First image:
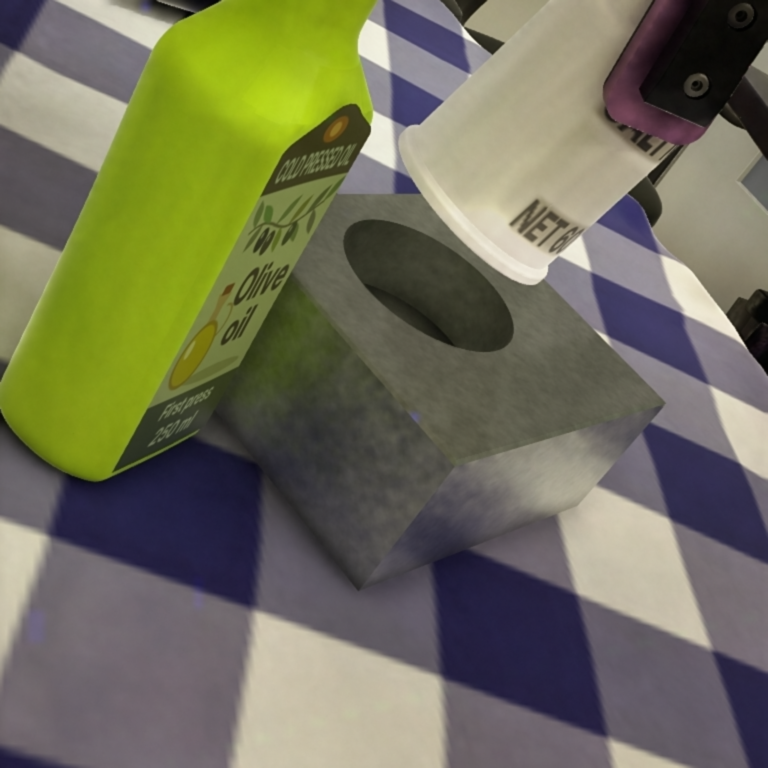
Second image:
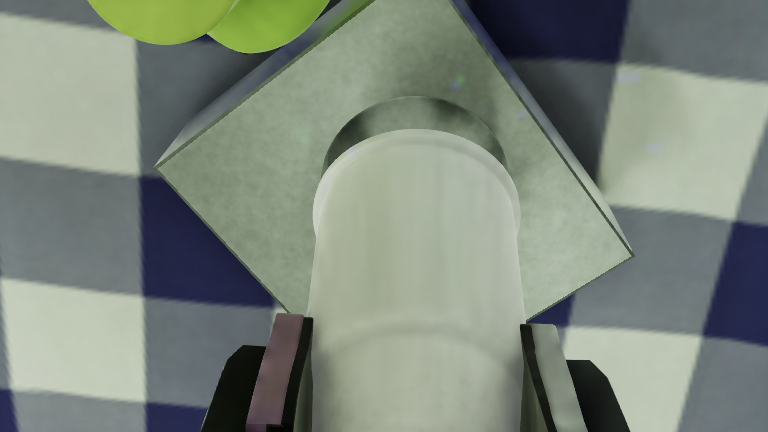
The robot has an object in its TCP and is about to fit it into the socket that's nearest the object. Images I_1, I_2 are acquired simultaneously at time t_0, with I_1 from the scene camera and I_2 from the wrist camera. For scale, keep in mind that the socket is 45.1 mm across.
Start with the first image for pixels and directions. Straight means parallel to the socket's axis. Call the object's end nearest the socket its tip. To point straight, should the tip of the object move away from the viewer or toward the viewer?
away
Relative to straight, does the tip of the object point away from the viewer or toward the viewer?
toward
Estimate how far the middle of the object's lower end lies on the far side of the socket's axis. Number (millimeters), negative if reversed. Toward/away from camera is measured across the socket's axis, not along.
-1
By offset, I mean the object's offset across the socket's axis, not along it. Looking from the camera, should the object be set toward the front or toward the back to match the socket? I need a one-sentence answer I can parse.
It should be set toward the back.
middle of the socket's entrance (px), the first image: (430, 283)
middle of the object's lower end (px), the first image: (470, 208)
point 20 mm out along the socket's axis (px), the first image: (476, 215)
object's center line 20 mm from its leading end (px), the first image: (537, 145)
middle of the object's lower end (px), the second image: (416, 215)
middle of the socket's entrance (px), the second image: (414, 187)
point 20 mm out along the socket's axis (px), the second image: (415, 222)
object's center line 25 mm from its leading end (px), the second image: (415, 295)
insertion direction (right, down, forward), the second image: [0.03, -0.41, 0.91]
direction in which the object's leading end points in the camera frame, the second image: [0.03, -0.62, 0.79]
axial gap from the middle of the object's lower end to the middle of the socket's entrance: 21 mm
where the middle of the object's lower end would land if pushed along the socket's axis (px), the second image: (415, 178)
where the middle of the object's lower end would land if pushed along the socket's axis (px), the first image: (422, 279)
